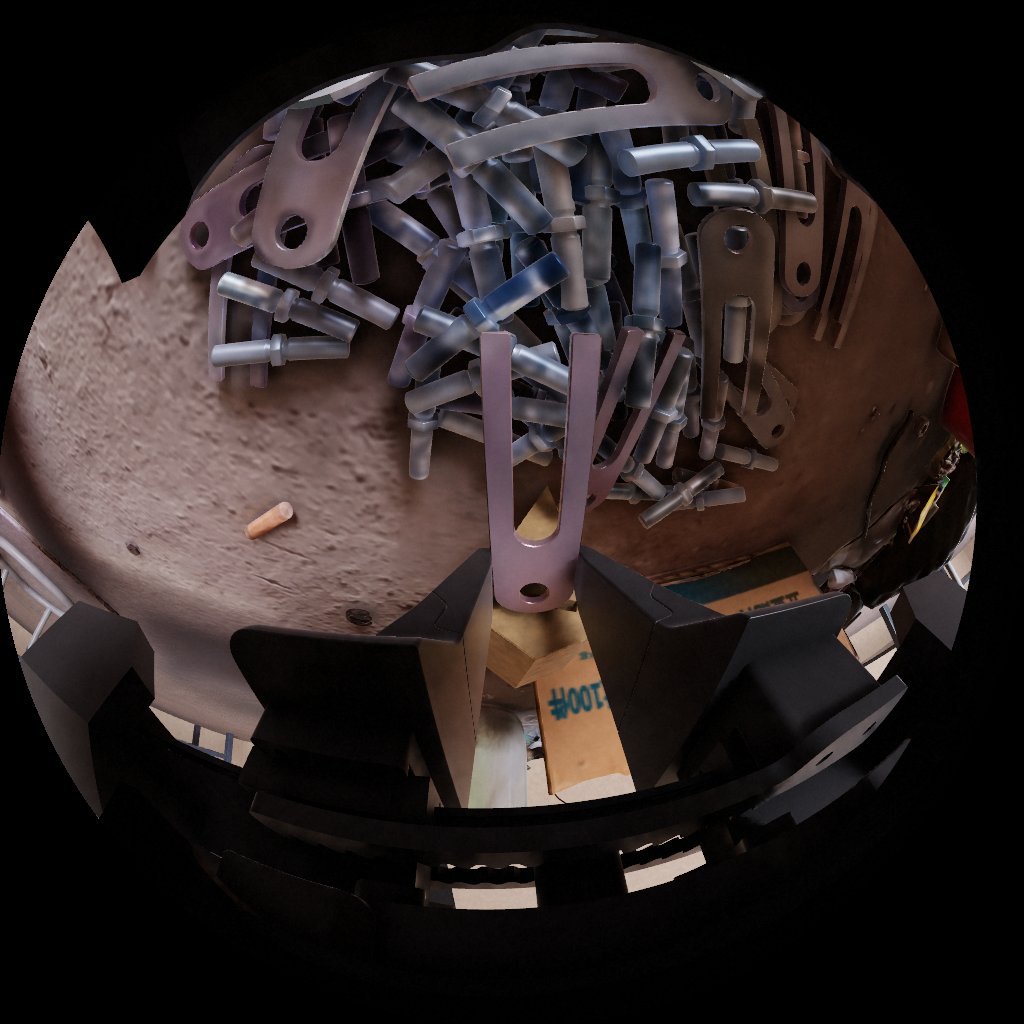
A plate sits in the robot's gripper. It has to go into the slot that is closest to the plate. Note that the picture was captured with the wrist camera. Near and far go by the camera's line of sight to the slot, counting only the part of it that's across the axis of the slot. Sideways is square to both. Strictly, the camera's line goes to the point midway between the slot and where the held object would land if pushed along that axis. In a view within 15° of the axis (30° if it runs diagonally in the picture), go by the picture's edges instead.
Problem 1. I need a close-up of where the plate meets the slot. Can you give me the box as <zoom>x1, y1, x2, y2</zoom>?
<zoom>400, 290, 840, 730</zoom>
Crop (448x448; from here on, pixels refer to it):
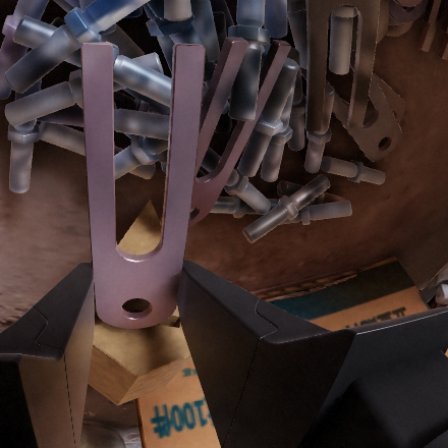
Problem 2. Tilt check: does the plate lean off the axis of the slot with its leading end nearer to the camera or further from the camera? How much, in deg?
Nearer, 7°
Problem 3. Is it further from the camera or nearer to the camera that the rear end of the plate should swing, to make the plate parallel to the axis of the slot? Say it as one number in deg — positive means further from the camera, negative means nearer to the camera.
-7
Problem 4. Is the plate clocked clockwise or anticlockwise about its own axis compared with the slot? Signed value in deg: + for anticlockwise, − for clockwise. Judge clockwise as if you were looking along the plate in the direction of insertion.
+7
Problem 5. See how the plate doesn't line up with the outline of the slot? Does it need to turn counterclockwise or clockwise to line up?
clockwise
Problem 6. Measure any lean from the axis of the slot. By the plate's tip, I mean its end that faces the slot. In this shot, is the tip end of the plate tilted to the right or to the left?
It's tilted to the right.
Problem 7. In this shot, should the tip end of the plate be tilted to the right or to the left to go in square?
It should be tilted to the left.
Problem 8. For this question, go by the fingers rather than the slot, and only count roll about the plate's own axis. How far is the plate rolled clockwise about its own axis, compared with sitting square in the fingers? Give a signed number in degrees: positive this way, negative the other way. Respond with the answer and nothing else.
+1
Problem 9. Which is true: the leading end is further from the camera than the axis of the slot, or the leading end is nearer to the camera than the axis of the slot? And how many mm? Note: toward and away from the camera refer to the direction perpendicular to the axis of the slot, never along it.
Nearer, 7.0 mm
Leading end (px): [135, 325]
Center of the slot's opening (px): [142, 316]
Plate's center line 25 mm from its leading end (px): [137, 270]
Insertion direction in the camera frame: [-0.17, 0.68, 0.72]
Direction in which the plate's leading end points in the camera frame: [0.01, 0.83, 0.56]
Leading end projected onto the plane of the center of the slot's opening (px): [132, 330]
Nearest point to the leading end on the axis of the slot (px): [145, 311]
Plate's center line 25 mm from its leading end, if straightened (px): [154, 285]
